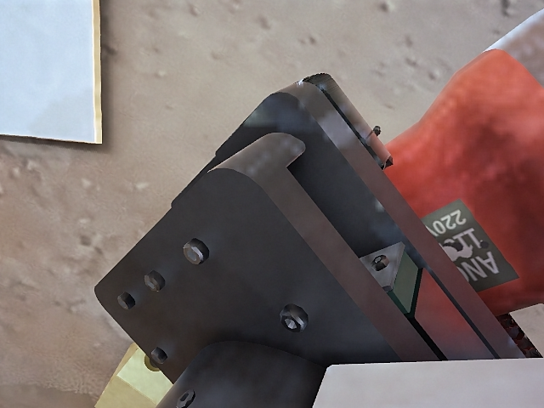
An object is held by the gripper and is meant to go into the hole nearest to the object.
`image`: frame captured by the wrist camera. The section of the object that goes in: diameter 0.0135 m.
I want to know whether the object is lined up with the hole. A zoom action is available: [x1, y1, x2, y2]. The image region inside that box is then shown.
[100, 300, 200, 400]
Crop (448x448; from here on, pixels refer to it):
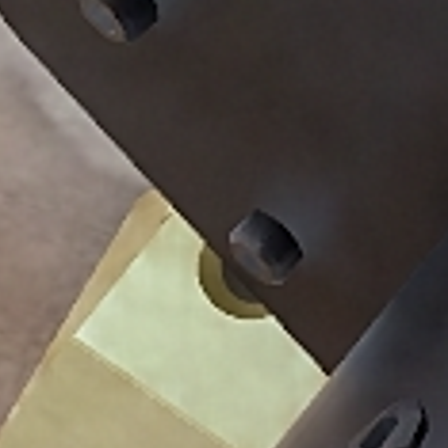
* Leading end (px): [256, 262]
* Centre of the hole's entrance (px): [248, 269]
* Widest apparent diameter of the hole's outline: 103 px
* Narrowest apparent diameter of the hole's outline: 96 px
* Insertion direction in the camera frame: [-0.56, 0.74, 0.38]
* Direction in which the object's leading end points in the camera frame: [-0.67, 0.50, 0.55]
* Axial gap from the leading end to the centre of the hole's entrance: 1.9 mm
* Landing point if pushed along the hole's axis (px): [251, 269]

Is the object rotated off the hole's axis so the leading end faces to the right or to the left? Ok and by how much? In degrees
13° left

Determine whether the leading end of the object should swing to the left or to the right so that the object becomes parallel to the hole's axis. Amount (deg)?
13° right

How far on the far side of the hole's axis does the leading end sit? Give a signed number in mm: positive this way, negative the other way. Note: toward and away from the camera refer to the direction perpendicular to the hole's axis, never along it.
0.3

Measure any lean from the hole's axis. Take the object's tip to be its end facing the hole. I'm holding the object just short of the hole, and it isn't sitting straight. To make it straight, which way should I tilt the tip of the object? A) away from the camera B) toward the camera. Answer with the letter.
B

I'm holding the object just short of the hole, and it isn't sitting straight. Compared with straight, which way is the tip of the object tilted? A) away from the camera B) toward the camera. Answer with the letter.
A
